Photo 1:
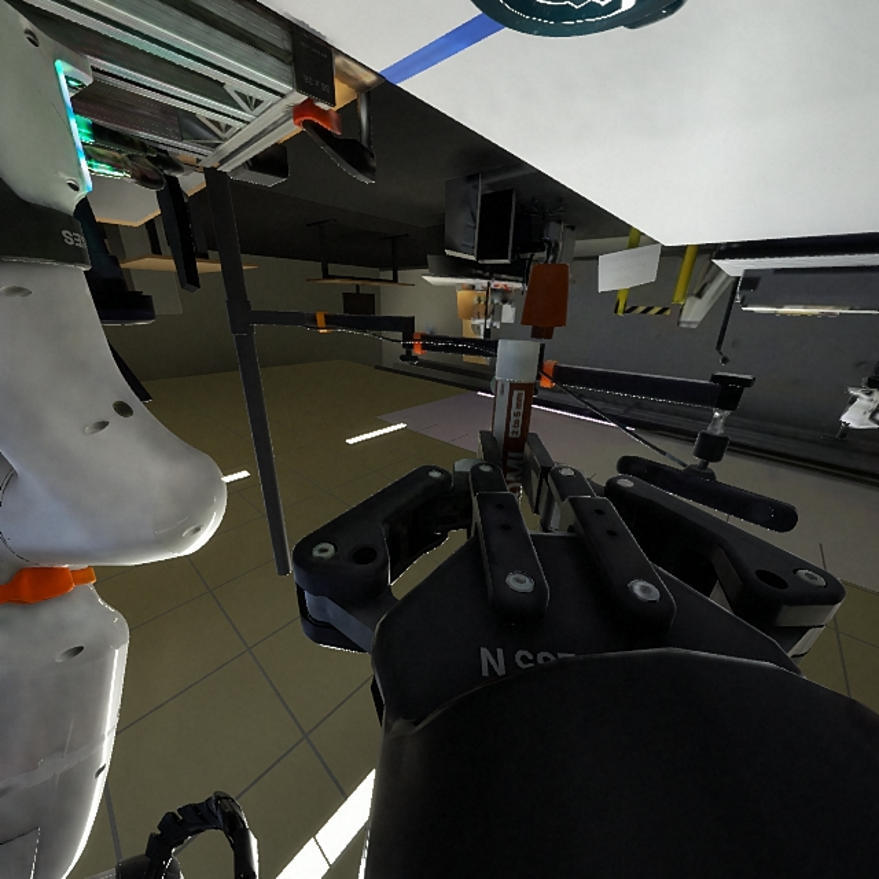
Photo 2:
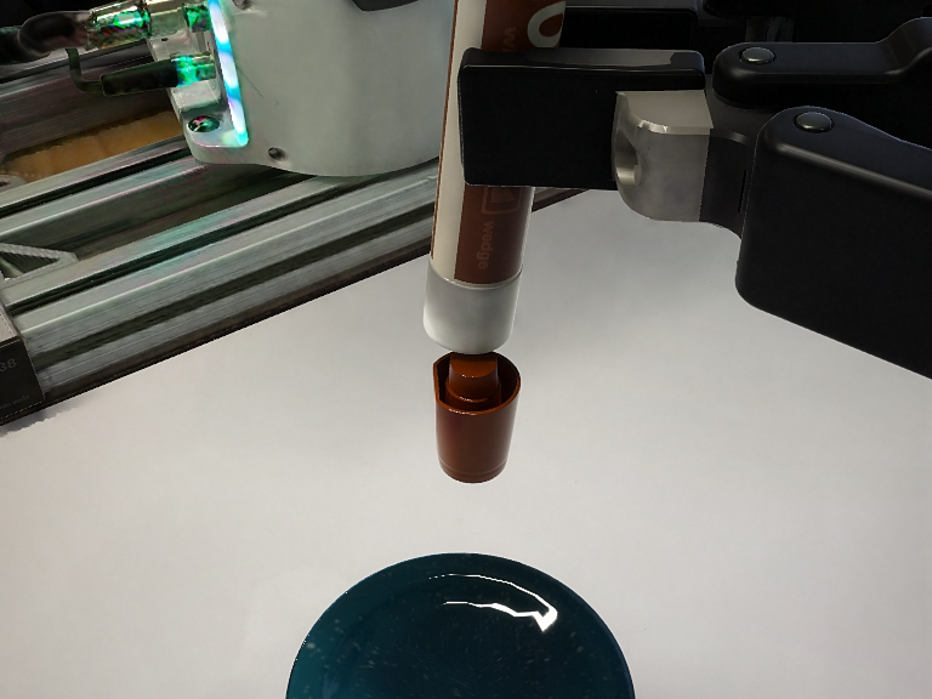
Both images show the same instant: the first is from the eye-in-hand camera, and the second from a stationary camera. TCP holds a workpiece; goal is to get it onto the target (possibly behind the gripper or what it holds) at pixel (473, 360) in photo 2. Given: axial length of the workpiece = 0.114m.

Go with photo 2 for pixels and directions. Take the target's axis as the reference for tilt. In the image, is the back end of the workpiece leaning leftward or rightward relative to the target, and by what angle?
Rightward, 6°
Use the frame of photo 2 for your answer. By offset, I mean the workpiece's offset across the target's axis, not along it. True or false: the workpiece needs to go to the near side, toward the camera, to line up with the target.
True
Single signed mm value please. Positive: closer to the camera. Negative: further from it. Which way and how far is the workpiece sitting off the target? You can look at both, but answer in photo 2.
-9
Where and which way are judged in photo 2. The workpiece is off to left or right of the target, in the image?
Left
